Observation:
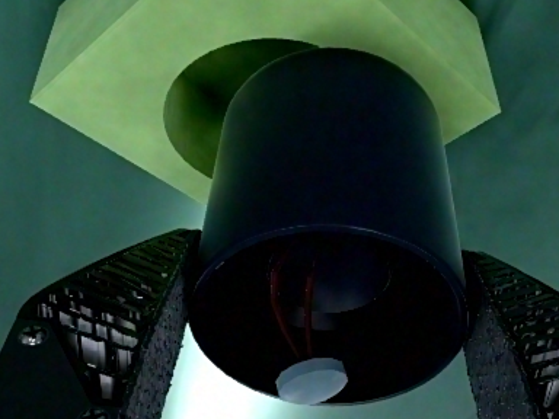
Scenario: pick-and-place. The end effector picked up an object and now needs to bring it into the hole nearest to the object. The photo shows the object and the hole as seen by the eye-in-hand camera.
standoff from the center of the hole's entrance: 5.0 mm
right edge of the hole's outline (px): [381, 121]
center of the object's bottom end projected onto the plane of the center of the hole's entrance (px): [330, 124]
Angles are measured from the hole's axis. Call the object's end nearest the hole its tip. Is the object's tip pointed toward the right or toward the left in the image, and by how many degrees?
Toward the right, 3°
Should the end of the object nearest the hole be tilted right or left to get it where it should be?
left
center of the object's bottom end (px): [331, 136]
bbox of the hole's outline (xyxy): [163, 38, 381, 192]
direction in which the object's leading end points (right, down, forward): [0.05, -0.62, 0.78]
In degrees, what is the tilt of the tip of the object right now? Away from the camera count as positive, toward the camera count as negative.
+8°
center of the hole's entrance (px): [272, 123]
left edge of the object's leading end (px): [225, 135]
